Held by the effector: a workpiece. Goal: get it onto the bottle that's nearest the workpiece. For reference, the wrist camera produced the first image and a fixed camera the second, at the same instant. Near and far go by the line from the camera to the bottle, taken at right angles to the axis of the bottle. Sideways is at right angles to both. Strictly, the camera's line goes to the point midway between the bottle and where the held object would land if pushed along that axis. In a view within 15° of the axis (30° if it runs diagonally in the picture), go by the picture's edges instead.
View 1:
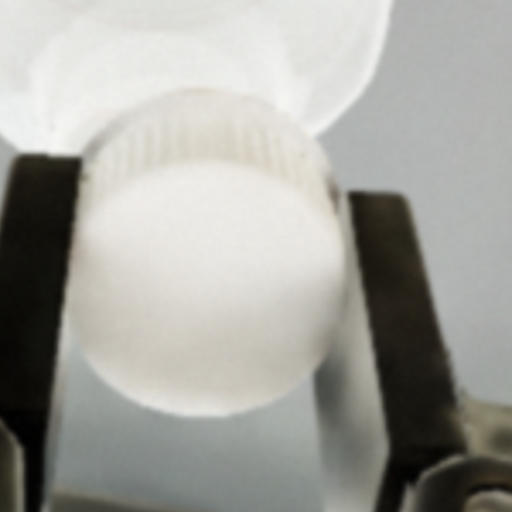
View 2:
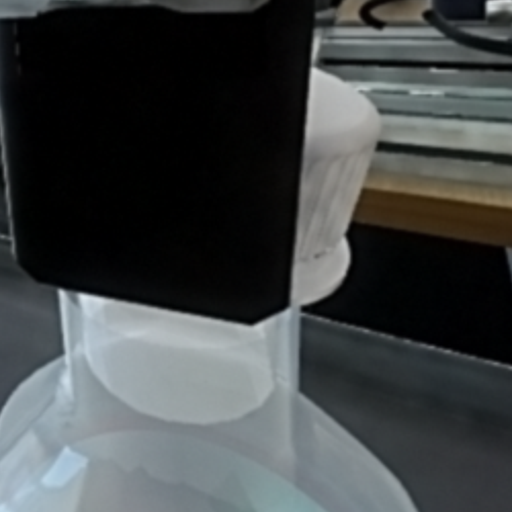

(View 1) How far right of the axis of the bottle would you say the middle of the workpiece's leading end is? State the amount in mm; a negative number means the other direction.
4.3
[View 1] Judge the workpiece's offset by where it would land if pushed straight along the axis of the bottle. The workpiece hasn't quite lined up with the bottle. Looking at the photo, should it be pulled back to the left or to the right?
It should be pulled back to the left.
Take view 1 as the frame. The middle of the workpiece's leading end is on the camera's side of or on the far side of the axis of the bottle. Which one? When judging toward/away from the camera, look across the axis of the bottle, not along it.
Camera's side
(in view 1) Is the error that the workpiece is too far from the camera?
No
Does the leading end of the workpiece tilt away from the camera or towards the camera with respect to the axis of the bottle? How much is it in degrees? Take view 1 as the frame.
Away, 11°
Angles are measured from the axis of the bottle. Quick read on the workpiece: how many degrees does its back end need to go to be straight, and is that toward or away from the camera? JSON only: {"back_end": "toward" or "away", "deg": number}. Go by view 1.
{"back_end": "away", "deg": 11}
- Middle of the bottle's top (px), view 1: (156, 190)
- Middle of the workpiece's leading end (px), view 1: (200, 218)
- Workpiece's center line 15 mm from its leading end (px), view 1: (205, 290)
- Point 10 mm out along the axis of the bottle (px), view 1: (155, 249)
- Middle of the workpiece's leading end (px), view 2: (191, 218)
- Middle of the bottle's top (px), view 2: (168, 257)
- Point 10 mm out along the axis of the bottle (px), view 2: (165, 184)
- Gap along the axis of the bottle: 8.4 mm
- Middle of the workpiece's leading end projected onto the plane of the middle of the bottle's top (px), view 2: (193, 283)
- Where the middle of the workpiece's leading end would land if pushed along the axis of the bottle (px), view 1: (198, 170)
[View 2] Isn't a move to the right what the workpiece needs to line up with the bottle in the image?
No
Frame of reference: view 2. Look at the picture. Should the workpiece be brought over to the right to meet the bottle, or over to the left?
left
